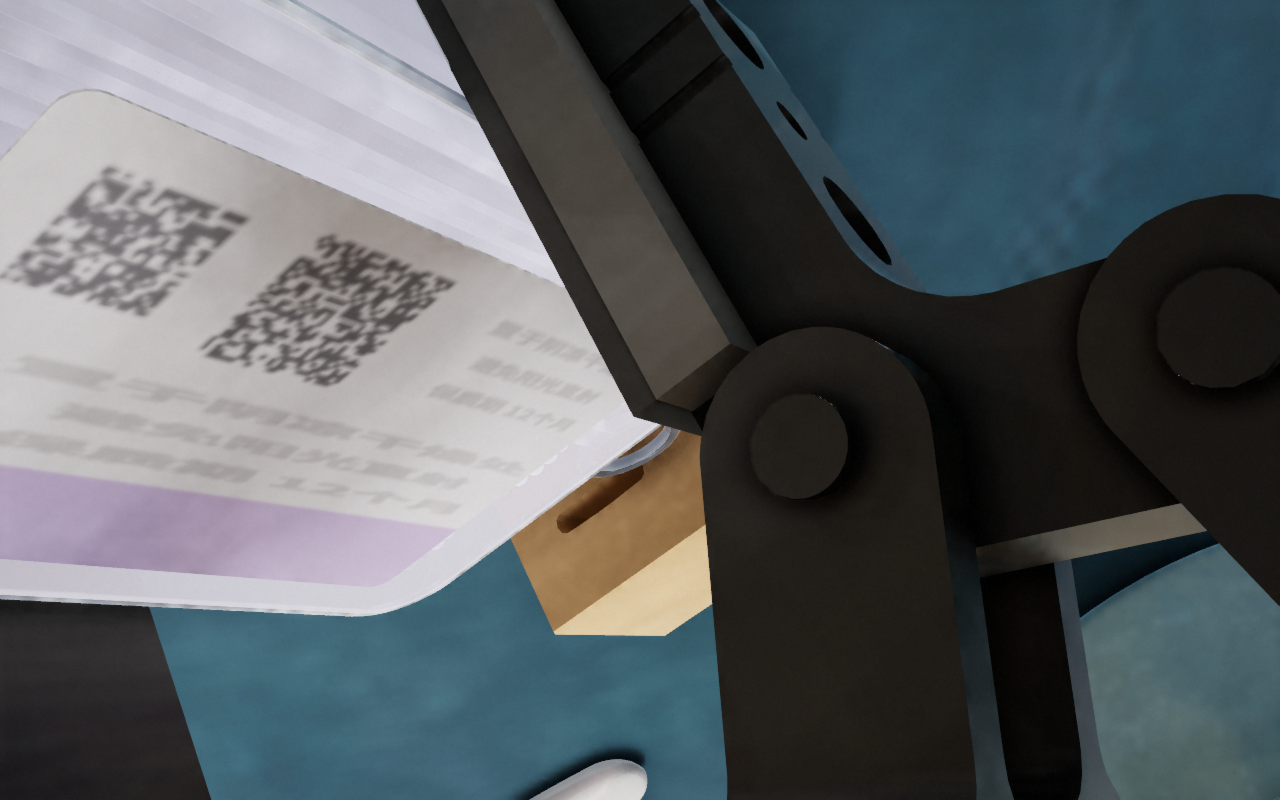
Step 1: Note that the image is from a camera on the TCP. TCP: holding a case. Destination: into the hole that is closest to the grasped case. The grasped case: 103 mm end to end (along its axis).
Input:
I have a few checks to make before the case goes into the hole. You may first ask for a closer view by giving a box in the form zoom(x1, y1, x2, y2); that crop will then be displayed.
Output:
zoom(310, 170, 850, 710)
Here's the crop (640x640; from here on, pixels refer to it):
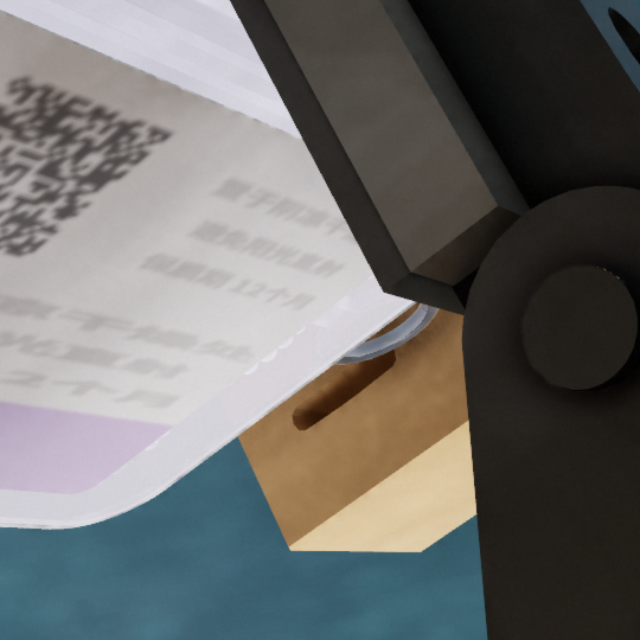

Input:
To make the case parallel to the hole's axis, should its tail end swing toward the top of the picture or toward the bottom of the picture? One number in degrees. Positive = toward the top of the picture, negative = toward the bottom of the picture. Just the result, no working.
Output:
-1

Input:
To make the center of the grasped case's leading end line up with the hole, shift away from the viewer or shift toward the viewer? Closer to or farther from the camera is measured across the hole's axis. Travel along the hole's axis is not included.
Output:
away

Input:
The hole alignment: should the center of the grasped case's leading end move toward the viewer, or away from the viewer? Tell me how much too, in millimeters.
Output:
away, 8 mm

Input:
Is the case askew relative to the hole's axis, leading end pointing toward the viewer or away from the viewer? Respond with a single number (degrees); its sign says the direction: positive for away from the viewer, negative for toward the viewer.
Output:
0
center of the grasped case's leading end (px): (412, 331)
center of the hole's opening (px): (343, 387)
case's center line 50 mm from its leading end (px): (52, 232)
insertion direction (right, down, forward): [0.51, 0.15, 0.85]
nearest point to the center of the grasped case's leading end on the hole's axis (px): (333, 386)
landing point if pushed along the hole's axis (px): (421, 334)
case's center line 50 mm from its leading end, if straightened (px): (53, 243)
